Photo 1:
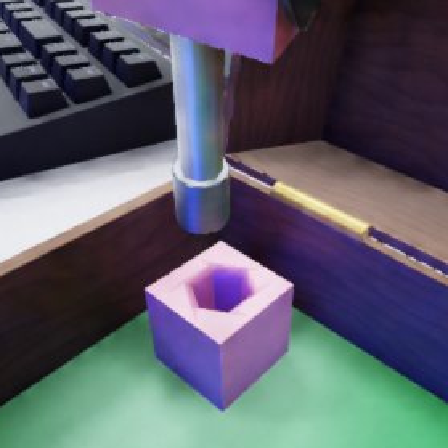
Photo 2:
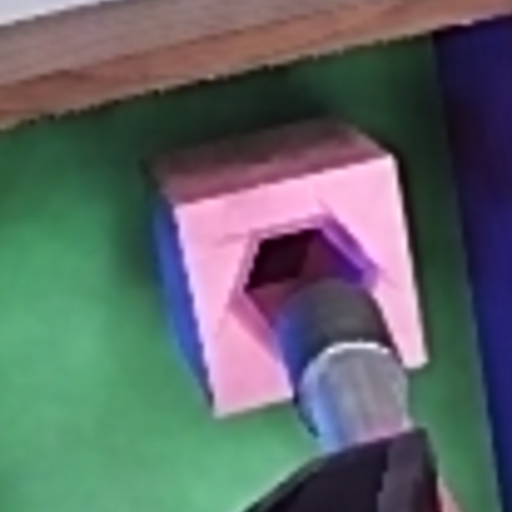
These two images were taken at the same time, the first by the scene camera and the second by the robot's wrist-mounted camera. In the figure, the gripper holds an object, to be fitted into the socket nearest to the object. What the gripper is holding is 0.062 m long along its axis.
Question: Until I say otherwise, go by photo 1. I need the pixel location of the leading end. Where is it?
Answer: (202, 215)

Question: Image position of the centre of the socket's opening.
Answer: (220, 286)

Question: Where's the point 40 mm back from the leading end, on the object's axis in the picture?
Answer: (197, 46)

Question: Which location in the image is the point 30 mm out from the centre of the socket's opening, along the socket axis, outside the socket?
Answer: (216, 182)

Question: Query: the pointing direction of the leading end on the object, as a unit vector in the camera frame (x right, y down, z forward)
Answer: [-0.12, 0.66, 0.74]

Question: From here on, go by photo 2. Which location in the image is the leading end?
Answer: (329, 327)

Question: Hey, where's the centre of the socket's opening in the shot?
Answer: (304, 288)

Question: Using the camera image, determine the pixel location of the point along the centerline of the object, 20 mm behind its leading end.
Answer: (365, 427)

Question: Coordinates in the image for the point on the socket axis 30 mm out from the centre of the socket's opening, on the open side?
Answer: (375, 373)

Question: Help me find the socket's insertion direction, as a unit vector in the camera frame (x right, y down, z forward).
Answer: [-0.22, -0.38, 0.90]

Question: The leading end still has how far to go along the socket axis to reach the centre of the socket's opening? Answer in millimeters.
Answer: 21.1 mm

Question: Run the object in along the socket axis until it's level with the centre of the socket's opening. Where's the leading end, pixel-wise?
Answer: (283, 271)

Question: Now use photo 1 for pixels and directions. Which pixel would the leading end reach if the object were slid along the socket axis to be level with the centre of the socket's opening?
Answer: (207, 285)

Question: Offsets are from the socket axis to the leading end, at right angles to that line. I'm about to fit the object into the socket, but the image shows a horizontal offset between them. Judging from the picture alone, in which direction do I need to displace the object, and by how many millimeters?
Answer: Right, 3.2 mm.

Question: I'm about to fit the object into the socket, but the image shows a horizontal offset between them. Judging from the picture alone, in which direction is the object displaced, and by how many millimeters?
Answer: Left, 3.2 mm.

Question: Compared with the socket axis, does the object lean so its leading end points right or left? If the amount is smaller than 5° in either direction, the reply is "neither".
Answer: neither

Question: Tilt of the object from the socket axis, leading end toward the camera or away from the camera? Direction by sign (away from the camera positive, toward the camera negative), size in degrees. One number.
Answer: 11

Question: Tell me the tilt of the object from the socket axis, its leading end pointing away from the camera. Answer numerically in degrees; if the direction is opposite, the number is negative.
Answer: 11

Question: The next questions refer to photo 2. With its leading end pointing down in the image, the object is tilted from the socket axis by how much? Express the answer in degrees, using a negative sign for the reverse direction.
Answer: -10

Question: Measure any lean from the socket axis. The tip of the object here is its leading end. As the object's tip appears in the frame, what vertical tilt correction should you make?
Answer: Tip tilted down
